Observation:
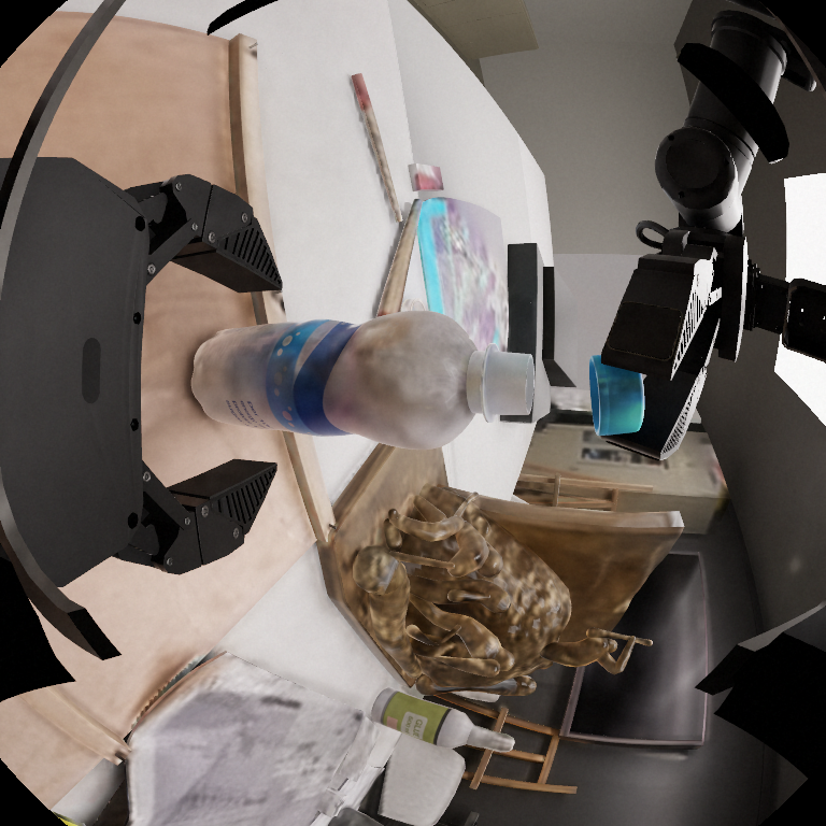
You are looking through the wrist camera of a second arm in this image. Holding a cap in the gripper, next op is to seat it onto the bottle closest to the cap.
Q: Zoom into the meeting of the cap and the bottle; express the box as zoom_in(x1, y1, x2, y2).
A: zoom_in(460, 320, 630, 490)
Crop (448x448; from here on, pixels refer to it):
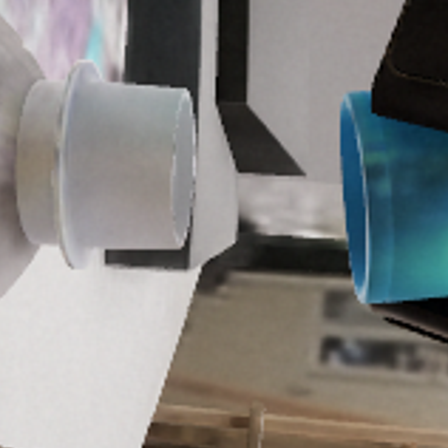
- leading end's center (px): [353, 198]
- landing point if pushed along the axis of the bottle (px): [179, 188]

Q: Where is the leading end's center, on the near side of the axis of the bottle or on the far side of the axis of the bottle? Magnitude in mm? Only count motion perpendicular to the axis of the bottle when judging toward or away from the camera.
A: Unclear from this view: somewhere between 15 mm to the near side and 2 mm to the near side. A closer look or another angle would help.
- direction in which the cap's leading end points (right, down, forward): [-0.93, 0.07, 0.37]
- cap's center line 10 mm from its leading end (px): [418, 193]
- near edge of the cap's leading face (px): [366, 198]

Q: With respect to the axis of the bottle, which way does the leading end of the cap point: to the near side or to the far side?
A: near side

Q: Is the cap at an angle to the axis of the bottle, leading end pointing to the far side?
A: no
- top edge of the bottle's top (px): [186, 88]

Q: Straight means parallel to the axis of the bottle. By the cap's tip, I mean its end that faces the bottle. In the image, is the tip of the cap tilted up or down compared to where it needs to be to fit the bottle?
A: down

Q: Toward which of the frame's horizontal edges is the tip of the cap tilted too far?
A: Toward the bottom edge
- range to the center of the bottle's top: 15.4 cm
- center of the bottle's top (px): [184, 169]
